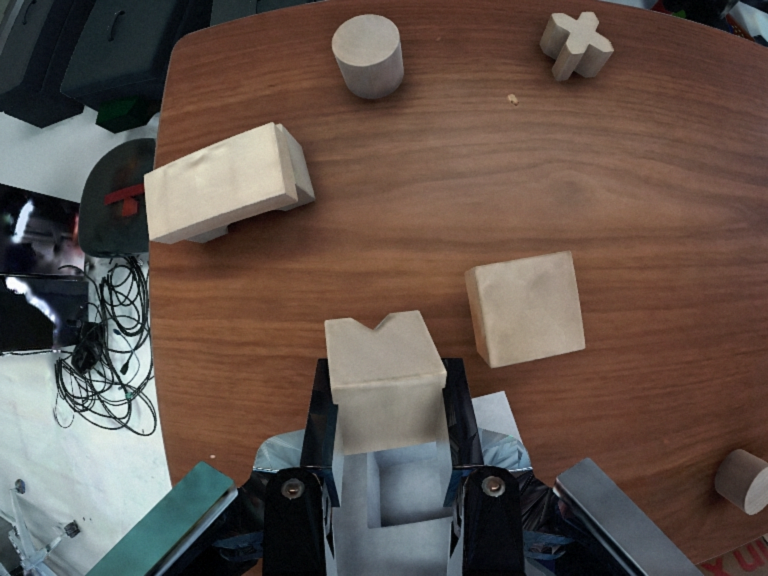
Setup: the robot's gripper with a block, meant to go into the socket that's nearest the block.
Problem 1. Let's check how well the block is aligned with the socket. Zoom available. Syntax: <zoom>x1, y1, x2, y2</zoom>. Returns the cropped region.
<zoom>250, 246, 580, 576</zoom>
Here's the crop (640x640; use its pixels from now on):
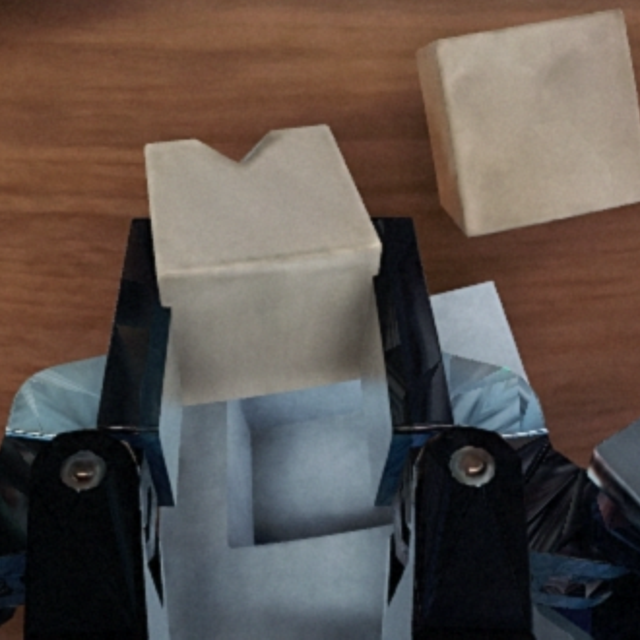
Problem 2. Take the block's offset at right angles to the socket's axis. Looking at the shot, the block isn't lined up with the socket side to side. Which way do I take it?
Right
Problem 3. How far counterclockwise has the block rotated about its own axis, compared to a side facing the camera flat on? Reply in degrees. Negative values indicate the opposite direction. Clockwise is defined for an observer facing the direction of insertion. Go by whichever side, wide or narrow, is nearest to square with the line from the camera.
+9
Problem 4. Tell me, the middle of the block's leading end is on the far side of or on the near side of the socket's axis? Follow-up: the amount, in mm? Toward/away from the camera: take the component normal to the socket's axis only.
13.6 mm to the far side
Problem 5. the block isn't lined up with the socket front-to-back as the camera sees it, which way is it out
back, away from the camera
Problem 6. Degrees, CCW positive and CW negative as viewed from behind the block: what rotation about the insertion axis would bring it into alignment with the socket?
-8°
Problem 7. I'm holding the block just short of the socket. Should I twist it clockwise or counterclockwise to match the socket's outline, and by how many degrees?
Clockwise, 8 degrees.
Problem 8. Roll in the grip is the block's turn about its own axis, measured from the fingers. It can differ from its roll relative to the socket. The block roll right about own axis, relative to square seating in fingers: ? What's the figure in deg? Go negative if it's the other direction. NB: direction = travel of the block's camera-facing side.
+10
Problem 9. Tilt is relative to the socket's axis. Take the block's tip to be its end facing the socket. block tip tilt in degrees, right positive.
-13
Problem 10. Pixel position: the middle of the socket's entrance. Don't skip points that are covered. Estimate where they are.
(325, 445)
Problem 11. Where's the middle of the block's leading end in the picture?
(255, 326)
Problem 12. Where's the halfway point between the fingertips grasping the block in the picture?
(272, 261)
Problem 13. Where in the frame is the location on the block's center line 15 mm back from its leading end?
(254, 262)
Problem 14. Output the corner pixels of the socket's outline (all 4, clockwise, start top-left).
(226, 383), (409, 348), (445, 513), (227, 549)
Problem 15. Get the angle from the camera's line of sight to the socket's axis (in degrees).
32
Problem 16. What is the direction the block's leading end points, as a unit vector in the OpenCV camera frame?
[0.01, 0.86, 0.51]
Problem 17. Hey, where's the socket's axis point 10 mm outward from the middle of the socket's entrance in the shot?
(314, 415)
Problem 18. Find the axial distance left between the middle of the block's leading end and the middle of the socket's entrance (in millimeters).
20.9
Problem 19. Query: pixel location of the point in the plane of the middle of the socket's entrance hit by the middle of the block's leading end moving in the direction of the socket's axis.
(284, 395)
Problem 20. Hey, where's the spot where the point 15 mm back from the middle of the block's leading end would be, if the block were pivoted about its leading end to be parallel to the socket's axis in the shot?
(231, 264)
